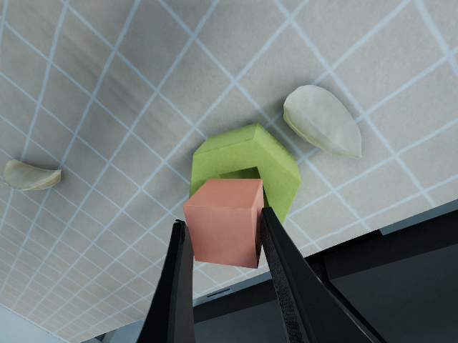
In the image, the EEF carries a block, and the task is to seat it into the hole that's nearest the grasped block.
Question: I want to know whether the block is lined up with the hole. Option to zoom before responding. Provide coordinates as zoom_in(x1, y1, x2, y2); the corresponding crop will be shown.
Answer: zoom_in(160, 120, 300, 260)
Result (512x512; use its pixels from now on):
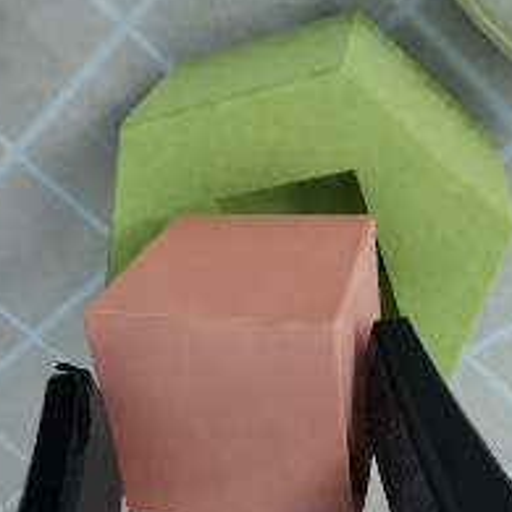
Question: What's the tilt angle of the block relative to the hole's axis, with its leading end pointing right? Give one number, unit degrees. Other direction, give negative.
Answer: +6
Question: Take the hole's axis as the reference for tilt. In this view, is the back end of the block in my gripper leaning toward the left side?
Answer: Yes
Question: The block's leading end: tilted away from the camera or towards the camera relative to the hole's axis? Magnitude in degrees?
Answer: 6° away
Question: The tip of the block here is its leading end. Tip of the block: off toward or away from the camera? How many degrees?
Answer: Away, 6°
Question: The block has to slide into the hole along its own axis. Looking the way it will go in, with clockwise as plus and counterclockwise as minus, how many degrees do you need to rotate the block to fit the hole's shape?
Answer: -11°
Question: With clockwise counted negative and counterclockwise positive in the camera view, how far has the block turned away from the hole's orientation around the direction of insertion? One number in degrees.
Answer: -11°
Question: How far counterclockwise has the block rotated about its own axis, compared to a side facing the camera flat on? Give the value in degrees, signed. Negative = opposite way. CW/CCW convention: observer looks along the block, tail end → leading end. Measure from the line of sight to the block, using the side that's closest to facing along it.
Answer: +29
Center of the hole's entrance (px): (289, 269)
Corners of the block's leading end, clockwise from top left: (177, 213), (374, 212), (386, 393), (205, 379)
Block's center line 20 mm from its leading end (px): (250, 368)
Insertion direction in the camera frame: [0.20, -0.46, 0.86]
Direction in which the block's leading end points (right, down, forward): [0.28, -0.35, 0.89]
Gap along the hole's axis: 10.5 mm
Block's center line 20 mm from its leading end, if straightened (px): (262, 382)
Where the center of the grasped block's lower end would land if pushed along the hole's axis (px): (291, 270)
